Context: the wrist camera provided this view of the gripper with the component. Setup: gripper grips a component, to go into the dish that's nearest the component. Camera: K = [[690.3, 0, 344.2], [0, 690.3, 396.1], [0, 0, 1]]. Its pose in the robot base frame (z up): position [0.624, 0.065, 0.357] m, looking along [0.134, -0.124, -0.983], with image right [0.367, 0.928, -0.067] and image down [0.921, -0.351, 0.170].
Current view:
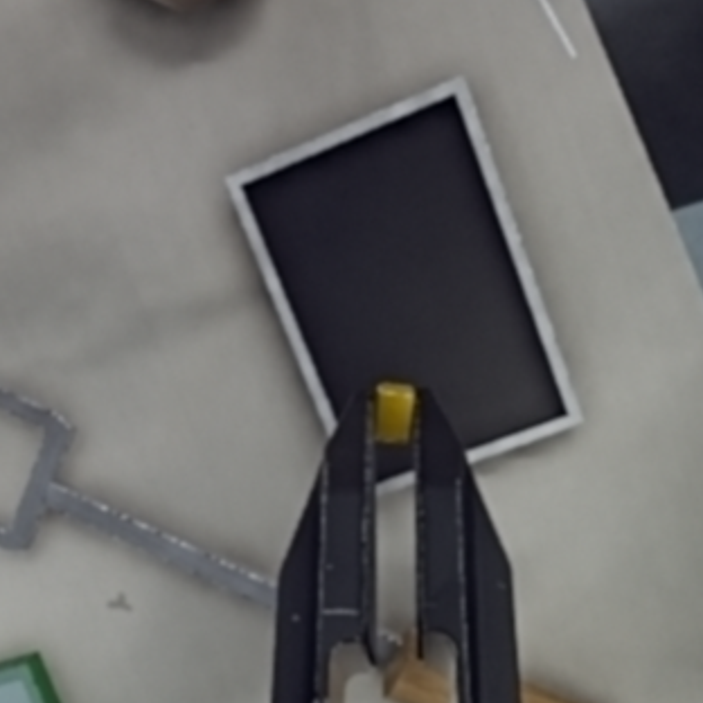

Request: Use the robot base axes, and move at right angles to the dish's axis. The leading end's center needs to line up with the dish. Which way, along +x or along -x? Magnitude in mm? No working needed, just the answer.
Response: -x, 19.4 mm

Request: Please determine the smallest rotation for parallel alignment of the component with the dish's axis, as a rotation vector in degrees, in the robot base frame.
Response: [-1, -1, 0]

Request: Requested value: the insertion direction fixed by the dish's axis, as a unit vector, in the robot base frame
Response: [0.00, 0.00, -1.00]

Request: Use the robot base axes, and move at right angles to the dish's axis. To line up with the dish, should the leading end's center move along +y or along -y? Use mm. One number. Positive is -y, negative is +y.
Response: -10.8

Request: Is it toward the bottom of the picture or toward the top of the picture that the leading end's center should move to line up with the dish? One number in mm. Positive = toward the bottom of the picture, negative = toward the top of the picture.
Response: -22.0

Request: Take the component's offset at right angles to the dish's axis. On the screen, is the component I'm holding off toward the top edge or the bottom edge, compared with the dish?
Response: bottom

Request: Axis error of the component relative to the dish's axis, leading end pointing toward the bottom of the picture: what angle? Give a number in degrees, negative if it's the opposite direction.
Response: -1

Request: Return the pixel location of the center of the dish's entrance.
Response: (406, 301)

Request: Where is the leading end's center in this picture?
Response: (394, 408)

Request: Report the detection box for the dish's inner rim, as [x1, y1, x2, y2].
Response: [237, 90, 570, 491]

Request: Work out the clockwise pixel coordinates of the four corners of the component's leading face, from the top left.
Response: (379, 381), (415, 386), (409, 435), (373, 431)

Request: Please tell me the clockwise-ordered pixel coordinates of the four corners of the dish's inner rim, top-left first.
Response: (237, 184), (456, 90), (570, 416), (361, 491)

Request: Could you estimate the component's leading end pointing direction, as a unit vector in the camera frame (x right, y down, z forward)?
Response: [0.08, -0.19, 0.98]

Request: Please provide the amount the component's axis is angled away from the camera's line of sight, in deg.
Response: 12°

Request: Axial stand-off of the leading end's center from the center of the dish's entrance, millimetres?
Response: Hard to tell from nearly end-on: about 19 to 38 mm. A side view would help.

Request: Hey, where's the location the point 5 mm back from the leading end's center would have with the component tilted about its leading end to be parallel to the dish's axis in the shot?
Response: (394, 413)

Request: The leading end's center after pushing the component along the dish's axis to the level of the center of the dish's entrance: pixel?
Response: (393, 386)

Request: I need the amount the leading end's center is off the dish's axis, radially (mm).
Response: 22.2 mm

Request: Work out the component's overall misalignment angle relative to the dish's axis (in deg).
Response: 1°
